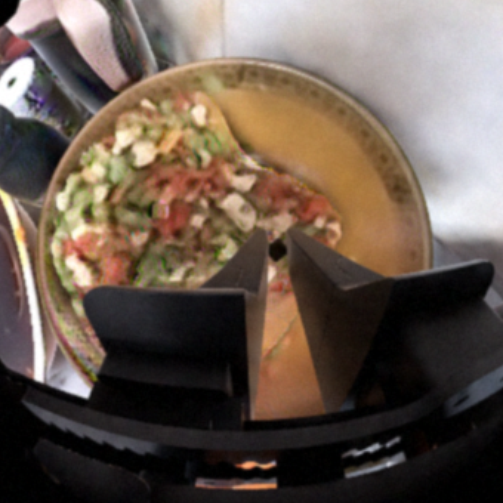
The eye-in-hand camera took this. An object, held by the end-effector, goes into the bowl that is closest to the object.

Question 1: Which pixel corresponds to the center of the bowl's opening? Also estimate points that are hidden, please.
(229, 251)
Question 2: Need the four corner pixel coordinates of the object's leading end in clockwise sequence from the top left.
(262, 249), (277, 238), (288, 253), (273, 264)
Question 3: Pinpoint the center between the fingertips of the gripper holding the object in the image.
(273, 240)
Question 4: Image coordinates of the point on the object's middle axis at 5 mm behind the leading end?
(277, 249)
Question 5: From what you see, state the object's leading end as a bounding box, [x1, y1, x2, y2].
[262, 238, 288, 264]
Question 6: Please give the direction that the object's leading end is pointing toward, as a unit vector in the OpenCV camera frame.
[-0.02, 0.29, 0.96]
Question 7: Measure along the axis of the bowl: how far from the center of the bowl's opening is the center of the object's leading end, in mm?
Can't tell exactly when looking along the axis: about 0 to 6 mm. A look from the side would help.
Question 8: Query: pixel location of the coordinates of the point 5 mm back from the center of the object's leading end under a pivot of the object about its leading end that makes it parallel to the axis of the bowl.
(277, 251)
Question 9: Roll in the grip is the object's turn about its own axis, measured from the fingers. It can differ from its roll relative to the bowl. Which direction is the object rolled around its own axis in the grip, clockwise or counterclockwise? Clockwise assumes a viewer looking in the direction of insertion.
counterclockwise
